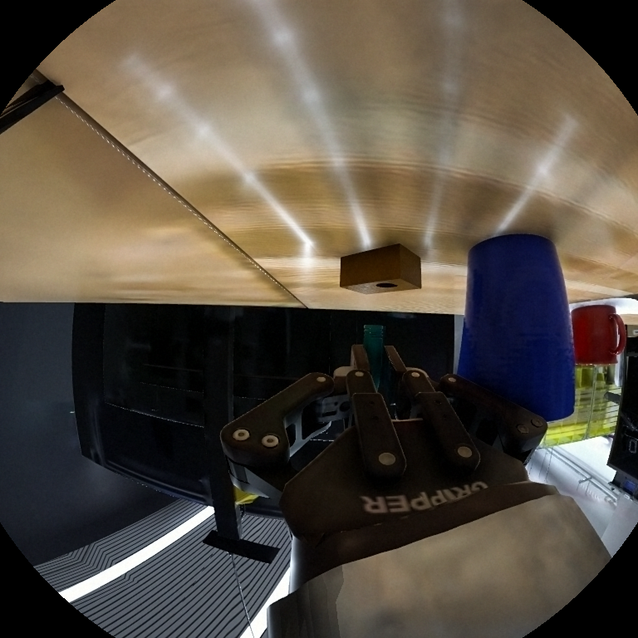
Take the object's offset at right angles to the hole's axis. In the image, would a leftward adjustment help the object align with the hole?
No
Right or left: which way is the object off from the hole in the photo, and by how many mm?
Left, 7.4 mm
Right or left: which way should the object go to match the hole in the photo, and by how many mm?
Right, 7.4 mm
